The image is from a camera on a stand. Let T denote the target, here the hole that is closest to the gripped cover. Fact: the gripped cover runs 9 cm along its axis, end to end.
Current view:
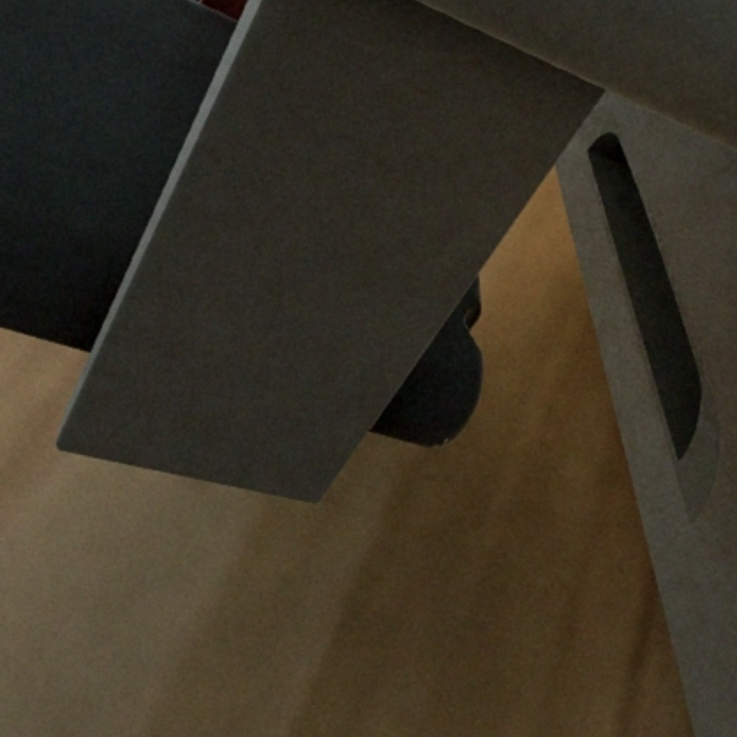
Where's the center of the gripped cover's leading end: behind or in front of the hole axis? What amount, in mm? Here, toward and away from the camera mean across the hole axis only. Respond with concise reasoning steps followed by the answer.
Leading end at (470, 255), hole at (639, 258)
Gap along the axis ≈ 21.7 mm
Pushed straight in, it lands at (612, 303)
Its miss has a component of 11.1 px away from the viewer
Scale that way ≈ 3.26 px/mm
Offset = 11.1 / 3.26 = 3.4 mm
=> Behind, 3.4 mm
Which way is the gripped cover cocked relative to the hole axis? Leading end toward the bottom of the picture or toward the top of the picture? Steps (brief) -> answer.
Leading end at (470, 255)
50 mm back along its center line: (53, 92)
If it were straight, that would be at (45, 112)
The difference has a component of 22.4 px toward the top of the picture
At about 9.37 px/mm, that's 22.4 / 9.37 = 2.4 mm
Its rear end leans asin(2.4 / 50) = 3° that way, so its leading end points toward the bottom of the picture
=> Down
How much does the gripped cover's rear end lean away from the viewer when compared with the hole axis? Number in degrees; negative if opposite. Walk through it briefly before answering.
If it were straight, the gripped cover would be seen about 71° from end-on
It's seen about 70° from end-on
Its rear end leans 71 - 70 = 1° toward the viewer, so its leading end points away from the viewer
=> -1
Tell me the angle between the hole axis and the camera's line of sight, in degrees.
63°
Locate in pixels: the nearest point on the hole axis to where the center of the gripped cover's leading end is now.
(497, 206)
